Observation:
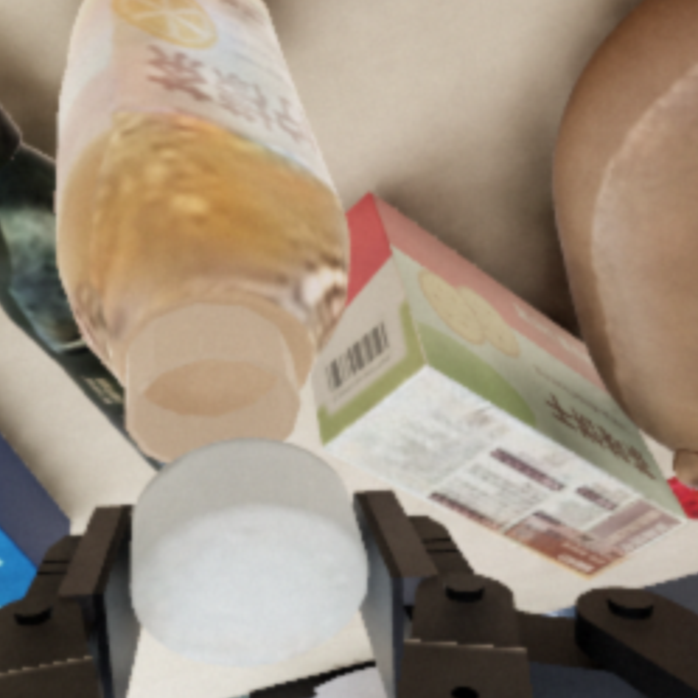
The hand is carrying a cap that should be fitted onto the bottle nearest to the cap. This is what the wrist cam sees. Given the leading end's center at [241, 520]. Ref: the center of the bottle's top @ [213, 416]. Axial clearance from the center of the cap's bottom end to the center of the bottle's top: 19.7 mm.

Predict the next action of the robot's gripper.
Tilt the cap's back end 10° to the far side, pivoting on its leading end. Shift the cap 3.2 mm left and 6.1 mm to the near side. Then slide it straight on.

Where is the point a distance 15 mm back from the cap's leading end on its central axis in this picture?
[250, 586]

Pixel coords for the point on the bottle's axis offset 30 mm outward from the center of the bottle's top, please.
[225, 552]

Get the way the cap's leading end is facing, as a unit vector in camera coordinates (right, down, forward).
[-0.07, -0.55, 0.83]

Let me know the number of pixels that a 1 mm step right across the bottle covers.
5.3

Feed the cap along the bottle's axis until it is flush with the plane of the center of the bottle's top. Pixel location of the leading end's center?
[232, 436]
